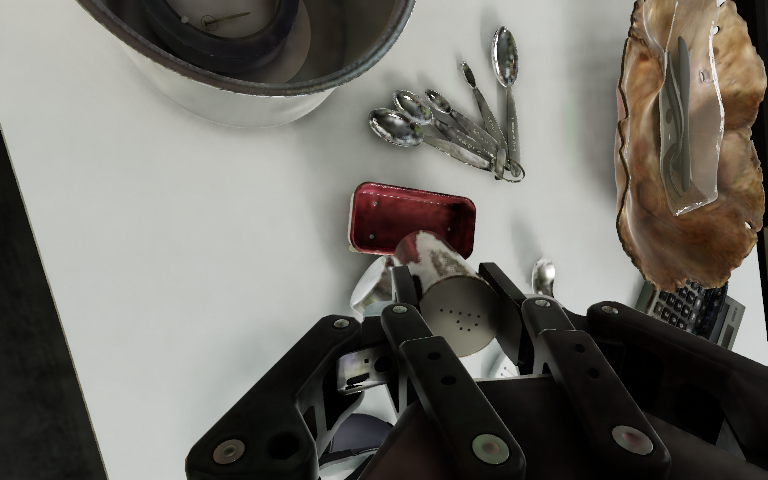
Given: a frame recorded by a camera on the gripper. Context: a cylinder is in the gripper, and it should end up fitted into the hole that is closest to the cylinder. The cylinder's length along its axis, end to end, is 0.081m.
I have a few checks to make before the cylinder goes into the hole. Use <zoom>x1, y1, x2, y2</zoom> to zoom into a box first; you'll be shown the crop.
<zoom>220, 0, 640, 420</zoom>
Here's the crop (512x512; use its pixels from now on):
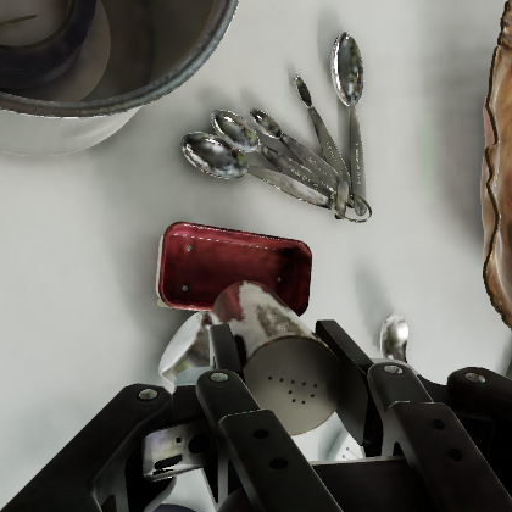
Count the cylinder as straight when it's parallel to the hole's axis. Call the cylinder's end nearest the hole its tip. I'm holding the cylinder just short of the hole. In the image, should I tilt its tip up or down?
Down
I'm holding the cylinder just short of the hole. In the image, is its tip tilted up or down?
Up
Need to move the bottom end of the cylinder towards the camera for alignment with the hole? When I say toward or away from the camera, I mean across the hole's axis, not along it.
no
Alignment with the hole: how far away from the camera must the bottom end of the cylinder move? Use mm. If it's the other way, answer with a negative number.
23.3
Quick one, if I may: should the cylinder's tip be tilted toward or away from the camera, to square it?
Toward
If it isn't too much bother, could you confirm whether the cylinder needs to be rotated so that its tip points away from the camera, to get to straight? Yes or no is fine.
No
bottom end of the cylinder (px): (246, 314)
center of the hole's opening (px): (241, 272)
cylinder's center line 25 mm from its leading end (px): (256, 331)
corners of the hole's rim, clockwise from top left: (168, 222), (311, 245), (305, 316), (161, 303)
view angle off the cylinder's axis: 18°
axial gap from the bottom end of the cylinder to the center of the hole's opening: 49.5 mm
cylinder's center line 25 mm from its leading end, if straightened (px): (275, 318)
